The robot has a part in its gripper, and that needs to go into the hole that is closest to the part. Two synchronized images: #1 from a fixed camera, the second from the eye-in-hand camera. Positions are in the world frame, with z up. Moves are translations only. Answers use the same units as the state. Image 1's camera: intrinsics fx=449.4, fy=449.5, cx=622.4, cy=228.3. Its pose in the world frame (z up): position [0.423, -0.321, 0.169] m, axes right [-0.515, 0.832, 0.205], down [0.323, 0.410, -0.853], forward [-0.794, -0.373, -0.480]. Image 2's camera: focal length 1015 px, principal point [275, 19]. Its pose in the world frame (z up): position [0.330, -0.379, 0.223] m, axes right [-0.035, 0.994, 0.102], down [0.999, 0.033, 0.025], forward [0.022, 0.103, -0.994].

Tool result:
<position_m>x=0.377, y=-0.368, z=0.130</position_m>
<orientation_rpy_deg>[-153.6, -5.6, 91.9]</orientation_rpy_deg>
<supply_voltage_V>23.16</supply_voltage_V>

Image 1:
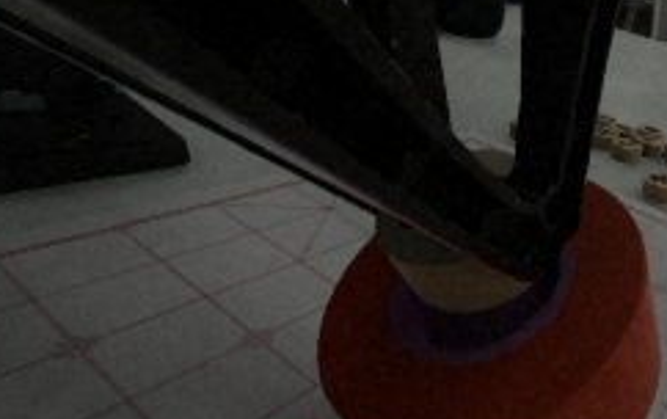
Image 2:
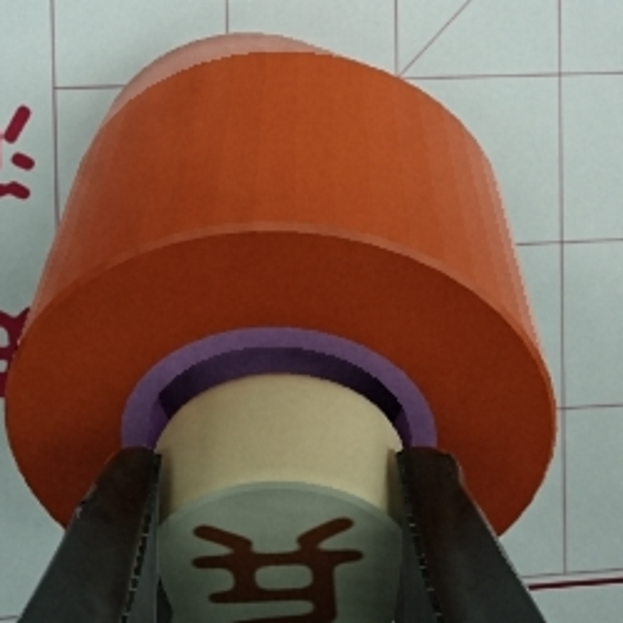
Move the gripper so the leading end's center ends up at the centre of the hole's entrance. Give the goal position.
x=0.377, y=-0.368, z=0.125
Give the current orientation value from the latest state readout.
[-153.6, -5.6, 91.9]
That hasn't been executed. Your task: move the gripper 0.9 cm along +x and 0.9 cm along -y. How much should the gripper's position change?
x=0.009, y=-0.009, z=0.000
